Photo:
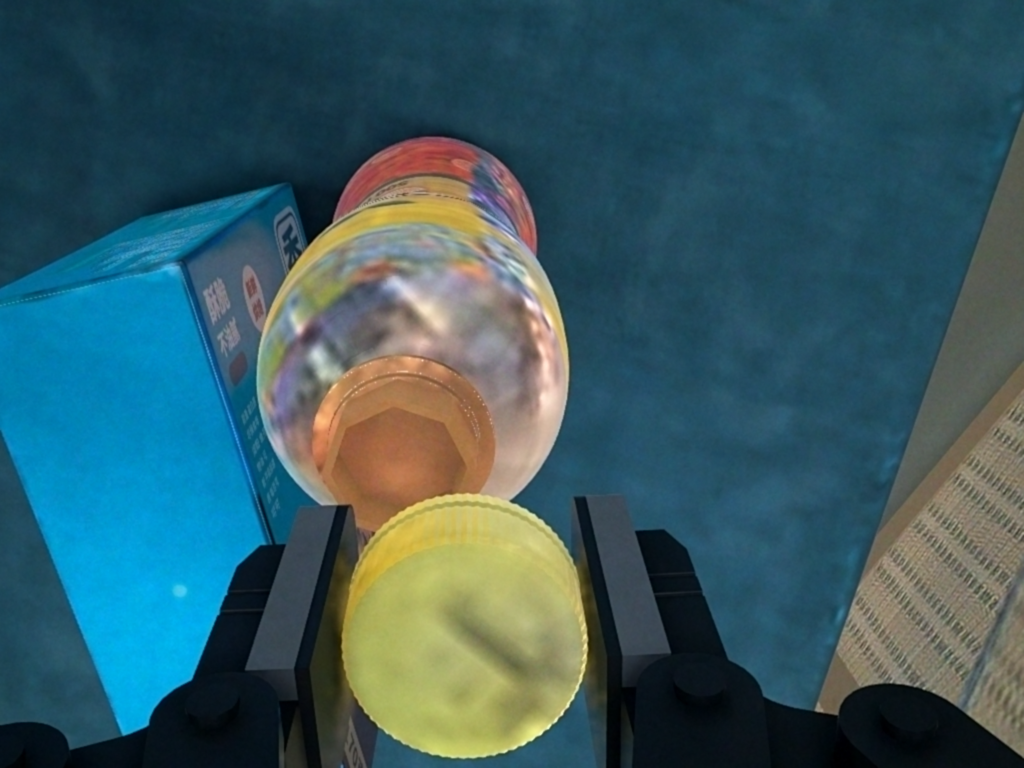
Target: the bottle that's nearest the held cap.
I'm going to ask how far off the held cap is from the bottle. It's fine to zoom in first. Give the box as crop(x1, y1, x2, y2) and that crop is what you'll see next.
crop(270, 280, 720, 730)
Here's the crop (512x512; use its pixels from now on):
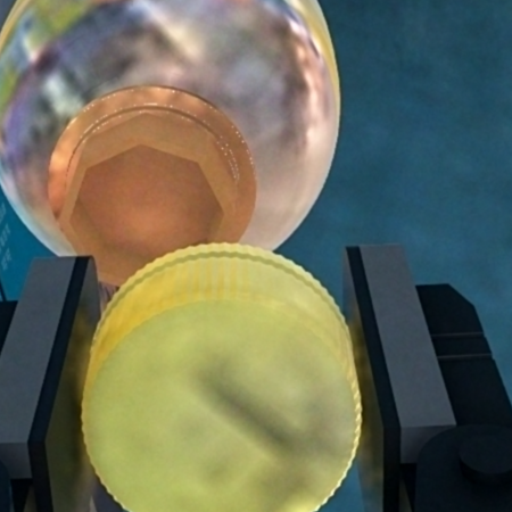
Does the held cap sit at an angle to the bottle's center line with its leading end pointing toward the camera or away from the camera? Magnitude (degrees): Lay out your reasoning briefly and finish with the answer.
Leading end at (222, 365)
10 mm back along its center line: (220, 407)
If it were straight, that would be at (220, 411)
The difference has a component of 4.3 px toward the camera
At about 8.18 px/mm, that's 4.3 / 8.18 = 0.5 mm
Its back end leans asin(0.5 / 10) = 3° that way, so its leading end points away from the camera
So: away, 3°
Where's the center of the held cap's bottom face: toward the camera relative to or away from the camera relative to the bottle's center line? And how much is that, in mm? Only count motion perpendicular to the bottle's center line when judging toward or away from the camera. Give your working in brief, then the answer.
Leading end at (222, 365), bottle at (146, 217)
Gap along the axis ≈ 35.4 mm
Pushed straight on, it lands at (228, 242)
Its miss has a component of 15.8 px away from the camera
Scale that way ≈ 6.46 px/mm
Offset = 15.8 / 6.46 = 2.4 mm
So: away, 2.4 mm
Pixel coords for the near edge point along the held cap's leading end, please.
(239, 242)
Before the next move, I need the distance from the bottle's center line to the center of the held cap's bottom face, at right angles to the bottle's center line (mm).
12.2 mm
